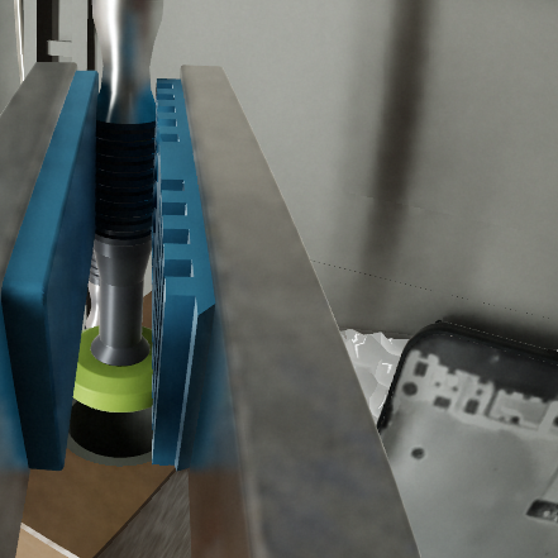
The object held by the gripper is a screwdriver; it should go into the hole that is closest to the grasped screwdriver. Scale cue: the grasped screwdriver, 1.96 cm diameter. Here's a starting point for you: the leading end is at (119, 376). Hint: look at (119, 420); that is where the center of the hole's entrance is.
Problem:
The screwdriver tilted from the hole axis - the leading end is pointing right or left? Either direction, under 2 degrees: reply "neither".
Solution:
neither
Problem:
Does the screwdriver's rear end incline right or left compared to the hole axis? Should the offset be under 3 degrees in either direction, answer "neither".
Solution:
neither
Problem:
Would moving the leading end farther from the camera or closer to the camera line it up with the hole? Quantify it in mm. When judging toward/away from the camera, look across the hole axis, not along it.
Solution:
9 mm farther
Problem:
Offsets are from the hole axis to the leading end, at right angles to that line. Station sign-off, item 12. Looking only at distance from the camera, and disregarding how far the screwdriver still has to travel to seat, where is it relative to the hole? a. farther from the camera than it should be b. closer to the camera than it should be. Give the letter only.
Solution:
b
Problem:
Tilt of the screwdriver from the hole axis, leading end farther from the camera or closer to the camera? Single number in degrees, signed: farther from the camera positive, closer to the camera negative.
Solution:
1
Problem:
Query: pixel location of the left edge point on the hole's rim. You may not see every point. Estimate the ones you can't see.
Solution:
(66, 419)
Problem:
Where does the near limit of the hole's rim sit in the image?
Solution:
(119, 457)
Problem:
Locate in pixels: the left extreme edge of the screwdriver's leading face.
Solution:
(59, 374)
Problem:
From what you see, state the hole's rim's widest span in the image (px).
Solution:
107
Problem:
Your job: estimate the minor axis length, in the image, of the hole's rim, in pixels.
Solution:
69
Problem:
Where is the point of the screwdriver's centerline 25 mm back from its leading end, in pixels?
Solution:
(122, 239)
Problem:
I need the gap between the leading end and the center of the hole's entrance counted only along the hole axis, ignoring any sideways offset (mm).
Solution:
18
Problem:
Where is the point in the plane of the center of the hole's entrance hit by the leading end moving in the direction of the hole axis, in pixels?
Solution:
(119, 451)
